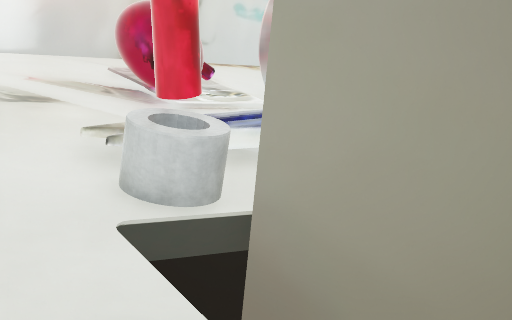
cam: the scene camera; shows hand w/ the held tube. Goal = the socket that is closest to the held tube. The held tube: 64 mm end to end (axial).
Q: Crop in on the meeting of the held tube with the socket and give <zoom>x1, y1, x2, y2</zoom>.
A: <zoom>80, 0, 290, 210</zoom>
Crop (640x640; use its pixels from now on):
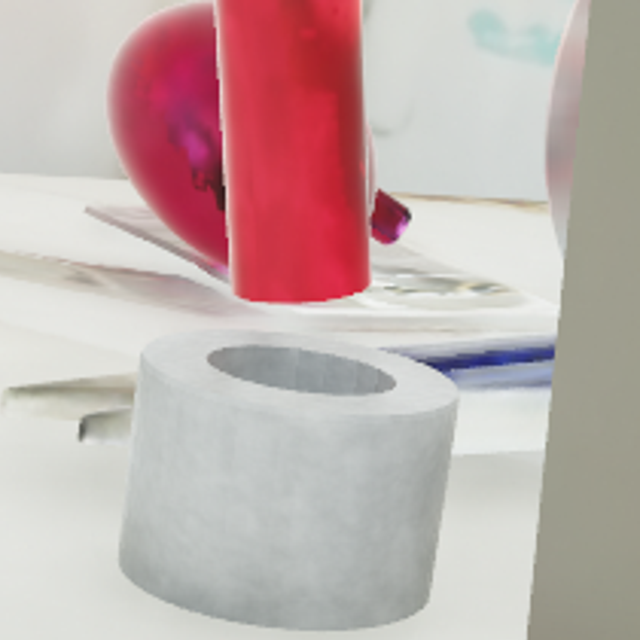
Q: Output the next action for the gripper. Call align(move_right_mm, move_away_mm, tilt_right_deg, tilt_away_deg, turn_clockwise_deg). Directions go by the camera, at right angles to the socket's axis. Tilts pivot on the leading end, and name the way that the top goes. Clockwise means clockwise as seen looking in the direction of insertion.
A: align(1.0, -2.9, 7, 3, 0)
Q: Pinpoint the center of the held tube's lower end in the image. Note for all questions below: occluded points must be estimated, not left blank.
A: (301, 292)
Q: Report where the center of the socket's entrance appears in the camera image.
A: (302, 369)
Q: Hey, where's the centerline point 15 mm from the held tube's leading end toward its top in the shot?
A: (301, 137)
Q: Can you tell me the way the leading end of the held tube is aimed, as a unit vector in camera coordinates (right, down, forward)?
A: [-0.04, 0.94, 0.34]
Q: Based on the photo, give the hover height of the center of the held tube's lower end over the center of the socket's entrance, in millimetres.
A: 6.9
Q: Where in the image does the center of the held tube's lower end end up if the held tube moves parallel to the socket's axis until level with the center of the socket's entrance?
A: (292, 361)
